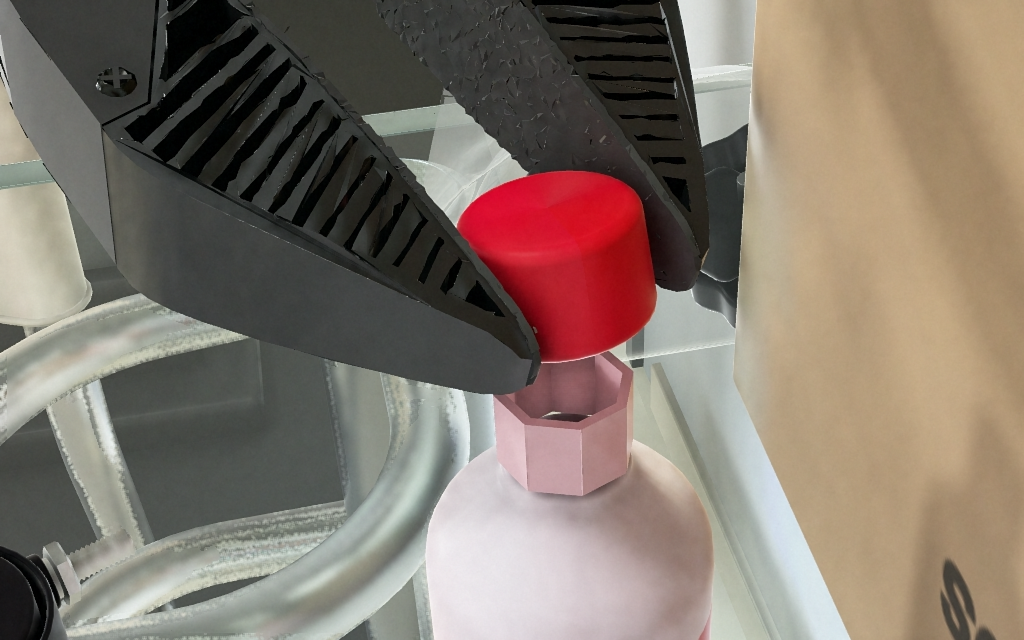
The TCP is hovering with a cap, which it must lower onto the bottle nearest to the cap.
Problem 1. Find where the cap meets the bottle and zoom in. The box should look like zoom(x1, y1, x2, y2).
zoom(330, 140, 740, 550)
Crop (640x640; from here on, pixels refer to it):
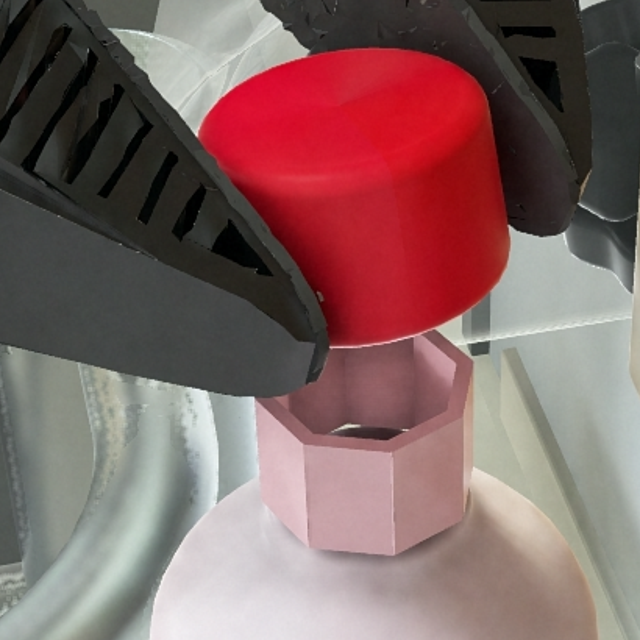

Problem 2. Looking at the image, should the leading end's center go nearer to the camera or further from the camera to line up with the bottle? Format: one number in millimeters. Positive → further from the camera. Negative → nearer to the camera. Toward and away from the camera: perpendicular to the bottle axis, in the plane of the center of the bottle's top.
0.2

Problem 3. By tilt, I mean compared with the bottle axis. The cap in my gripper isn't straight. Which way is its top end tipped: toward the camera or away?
Away from the camera.

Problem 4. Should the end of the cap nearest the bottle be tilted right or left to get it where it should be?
left

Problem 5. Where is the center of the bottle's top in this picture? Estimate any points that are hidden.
(366, 378)

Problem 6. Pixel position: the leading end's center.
(365, 275)

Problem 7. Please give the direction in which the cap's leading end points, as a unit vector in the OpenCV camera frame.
[0.15, 0.85, 0.50]

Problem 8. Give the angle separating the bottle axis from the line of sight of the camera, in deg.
50 deg

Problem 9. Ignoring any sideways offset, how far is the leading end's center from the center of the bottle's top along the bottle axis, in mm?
11.2 mm

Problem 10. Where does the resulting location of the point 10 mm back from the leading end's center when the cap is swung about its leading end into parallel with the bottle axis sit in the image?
(362, 176)

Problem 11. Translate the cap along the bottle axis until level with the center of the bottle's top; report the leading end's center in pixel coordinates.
(369, 380)

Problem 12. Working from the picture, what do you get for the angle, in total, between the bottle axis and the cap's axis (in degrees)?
10 deg
